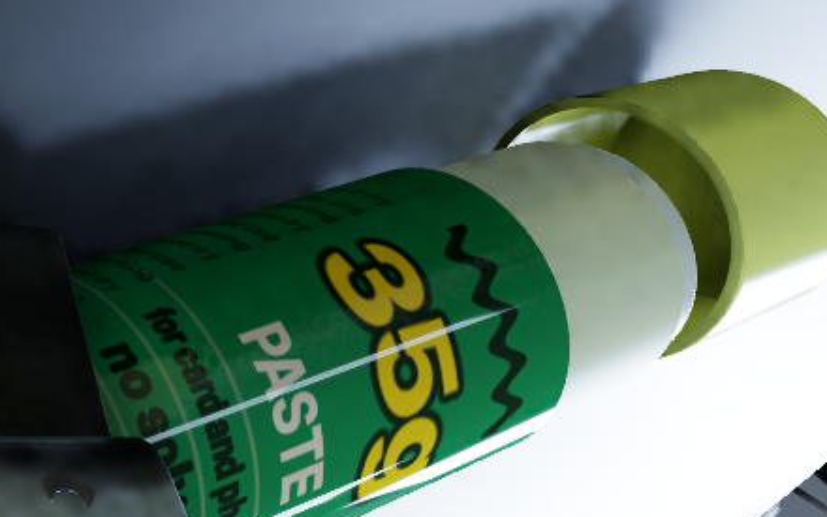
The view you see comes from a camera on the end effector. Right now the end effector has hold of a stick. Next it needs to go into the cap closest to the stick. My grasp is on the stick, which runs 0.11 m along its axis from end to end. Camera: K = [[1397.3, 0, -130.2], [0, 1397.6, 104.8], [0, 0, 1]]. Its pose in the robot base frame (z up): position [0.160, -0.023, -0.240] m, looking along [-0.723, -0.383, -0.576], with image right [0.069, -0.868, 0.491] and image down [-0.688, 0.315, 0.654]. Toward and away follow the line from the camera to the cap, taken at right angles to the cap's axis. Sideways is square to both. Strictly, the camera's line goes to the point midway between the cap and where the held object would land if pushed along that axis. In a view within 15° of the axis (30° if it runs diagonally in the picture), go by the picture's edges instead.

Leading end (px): [587, 252]
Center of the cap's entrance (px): [599, 229]
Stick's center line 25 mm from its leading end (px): [436, 308]
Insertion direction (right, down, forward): [0.82, -0.13, 0.55]
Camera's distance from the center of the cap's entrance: 17.7 cm
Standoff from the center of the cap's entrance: 0.37 cm
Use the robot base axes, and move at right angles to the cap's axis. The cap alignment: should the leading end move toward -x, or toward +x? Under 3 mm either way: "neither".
neither
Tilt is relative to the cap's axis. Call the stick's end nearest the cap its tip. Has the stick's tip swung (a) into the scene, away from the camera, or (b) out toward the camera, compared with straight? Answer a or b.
b
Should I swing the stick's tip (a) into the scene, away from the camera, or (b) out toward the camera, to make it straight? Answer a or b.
a
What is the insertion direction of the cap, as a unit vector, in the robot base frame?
[-0.26, -0.97, 0.00]
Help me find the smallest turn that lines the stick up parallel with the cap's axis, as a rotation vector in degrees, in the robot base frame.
[1, 0, -6]
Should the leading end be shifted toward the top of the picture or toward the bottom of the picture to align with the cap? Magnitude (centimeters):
0.19 cm up
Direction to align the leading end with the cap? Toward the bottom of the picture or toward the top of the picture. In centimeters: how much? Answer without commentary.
0.19 cm up
